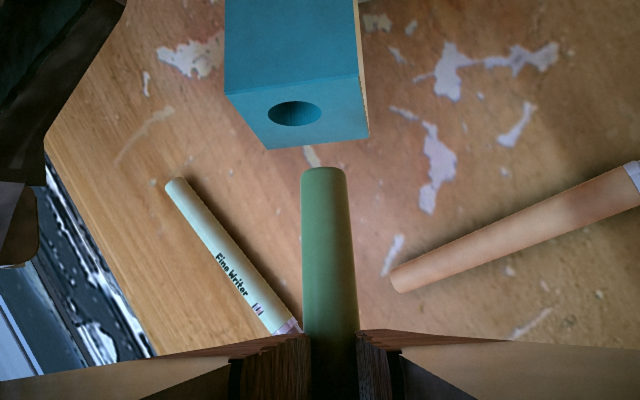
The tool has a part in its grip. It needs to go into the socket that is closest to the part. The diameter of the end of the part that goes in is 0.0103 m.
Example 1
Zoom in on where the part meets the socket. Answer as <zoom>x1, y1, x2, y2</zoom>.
<zoom>150, 0, 520, 370</zoom>
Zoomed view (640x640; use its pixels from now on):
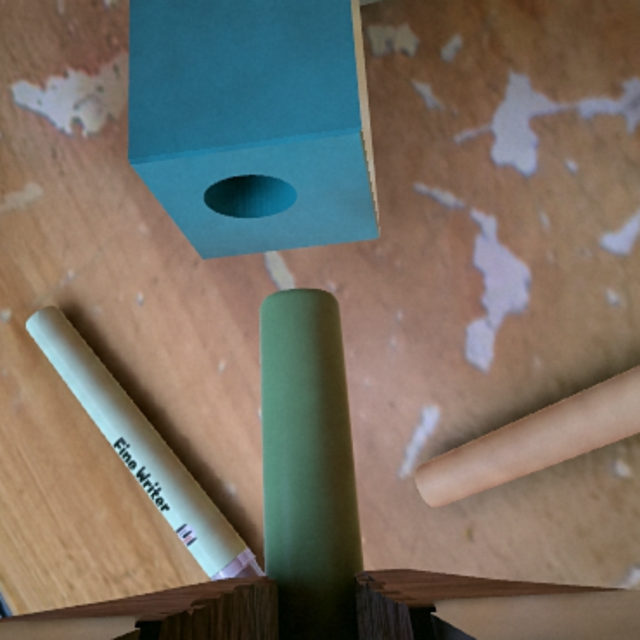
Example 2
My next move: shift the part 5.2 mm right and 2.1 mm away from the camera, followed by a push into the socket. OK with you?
Not yet. That move goes the wrong way. Move the part 5.2 mm left and 2.1 mm away from the camera. Then guide it straight in.
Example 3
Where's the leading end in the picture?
[299, 299]
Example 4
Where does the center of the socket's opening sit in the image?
[250, 197]
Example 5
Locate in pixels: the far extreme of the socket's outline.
[252, 218]
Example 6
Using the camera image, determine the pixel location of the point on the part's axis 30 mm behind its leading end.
[314, 566]
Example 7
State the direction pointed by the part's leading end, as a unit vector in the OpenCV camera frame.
[-0.05, -0.95, 0.30]
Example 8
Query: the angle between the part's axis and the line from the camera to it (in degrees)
69°
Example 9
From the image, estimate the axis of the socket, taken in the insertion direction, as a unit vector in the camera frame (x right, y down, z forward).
[-0.05, -0.96, 0.28]
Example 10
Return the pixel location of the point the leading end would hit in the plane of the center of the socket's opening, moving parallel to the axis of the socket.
[292, 187]
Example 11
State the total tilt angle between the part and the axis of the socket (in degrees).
1°
